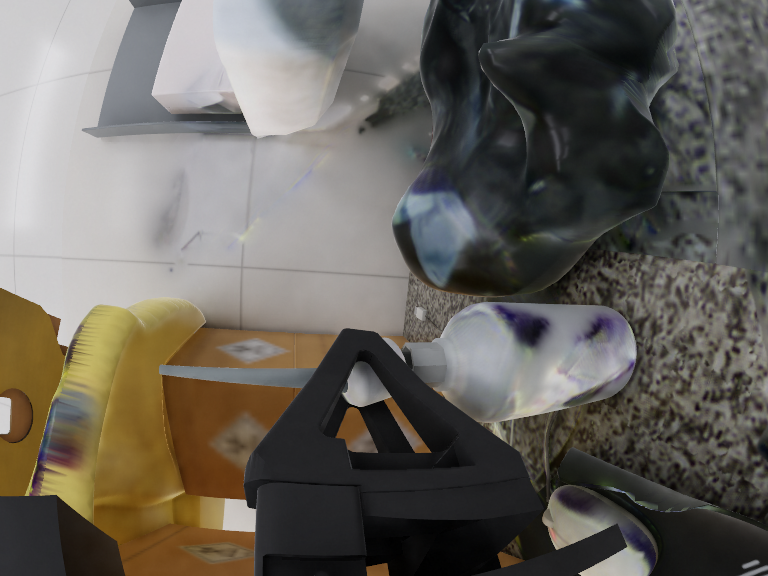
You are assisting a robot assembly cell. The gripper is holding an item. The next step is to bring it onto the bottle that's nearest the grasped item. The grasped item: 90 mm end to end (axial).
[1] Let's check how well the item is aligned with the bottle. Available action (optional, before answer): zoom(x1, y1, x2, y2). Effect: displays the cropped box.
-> zoom(170, 220, 430, 480)
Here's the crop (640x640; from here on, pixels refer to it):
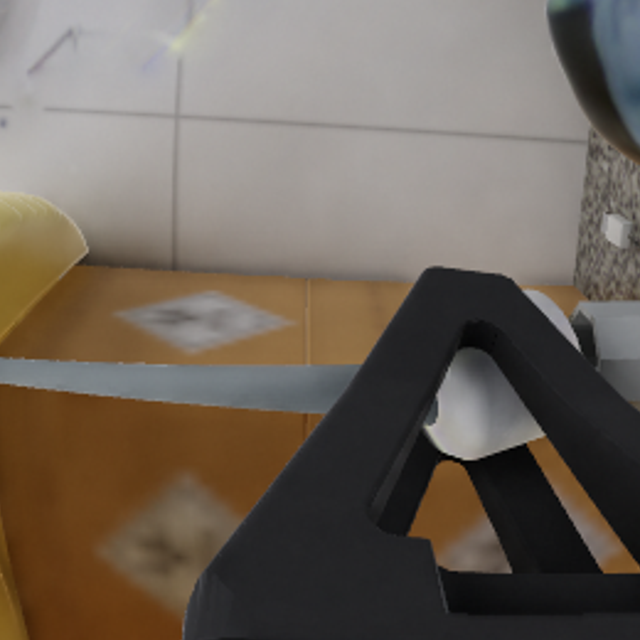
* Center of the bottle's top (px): (580, 359)
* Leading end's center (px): (539, 360)
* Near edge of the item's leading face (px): (582, 354)
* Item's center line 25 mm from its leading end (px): (410, 396)
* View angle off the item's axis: 57°
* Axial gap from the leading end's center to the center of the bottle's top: 7 mm
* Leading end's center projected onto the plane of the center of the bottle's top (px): (580, 360)
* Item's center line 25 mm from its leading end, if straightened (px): (394, 360)

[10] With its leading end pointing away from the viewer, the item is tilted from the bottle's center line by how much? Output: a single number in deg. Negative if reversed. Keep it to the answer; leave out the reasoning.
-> +17

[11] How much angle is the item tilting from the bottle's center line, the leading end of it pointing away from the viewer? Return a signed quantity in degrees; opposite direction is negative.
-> +17

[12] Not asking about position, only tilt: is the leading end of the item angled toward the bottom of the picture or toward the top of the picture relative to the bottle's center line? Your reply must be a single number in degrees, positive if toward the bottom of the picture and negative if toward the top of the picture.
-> -13

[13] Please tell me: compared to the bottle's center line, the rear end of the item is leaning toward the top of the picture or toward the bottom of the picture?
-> Down
